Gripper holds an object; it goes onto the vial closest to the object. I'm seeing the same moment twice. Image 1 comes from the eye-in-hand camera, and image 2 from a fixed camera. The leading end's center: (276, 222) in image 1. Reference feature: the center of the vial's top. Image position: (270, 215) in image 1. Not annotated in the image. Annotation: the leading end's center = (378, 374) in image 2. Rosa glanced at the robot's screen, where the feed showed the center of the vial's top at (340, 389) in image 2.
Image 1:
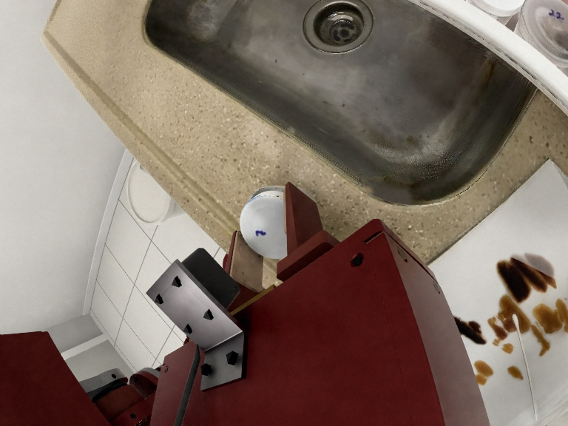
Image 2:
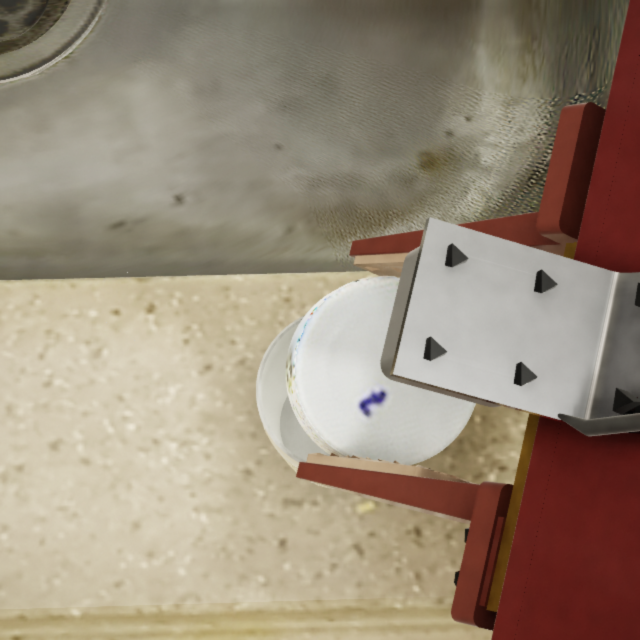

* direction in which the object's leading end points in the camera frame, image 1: [0.30, -0.33, 0.89]
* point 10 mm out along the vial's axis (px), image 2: (340, 380)
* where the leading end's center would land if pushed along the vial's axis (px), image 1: (280, 221)
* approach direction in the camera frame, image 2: [0.01, 0.23, 0.97]
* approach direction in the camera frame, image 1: [0.41, -0.11, 0.91]
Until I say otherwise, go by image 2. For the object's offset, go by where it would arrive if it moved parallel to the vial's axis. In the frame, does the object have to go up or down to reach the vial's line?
It has to go down in the frame.
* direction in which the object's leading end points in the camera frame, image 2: [-0.20, 0.12, 0.97]
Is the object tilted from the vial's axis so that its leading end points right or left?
left
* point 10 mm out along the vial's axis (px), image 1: (263, 216)
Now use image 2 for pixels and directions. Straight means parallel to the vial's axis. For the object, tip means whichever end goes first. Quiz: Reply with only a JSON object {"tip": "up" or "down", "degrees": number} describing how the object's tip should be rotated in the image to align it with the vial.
{"tip": "down", "degrees": 6}
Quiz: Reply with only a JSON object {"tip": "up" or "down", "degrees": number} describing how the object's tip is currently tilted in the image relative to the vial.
{"tip": "up", "degrees": 6}
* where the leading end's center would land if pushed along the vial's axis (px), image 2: (377, 381)
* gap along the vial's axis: 8 mm
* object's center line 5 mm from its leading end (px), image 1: (273, 225)
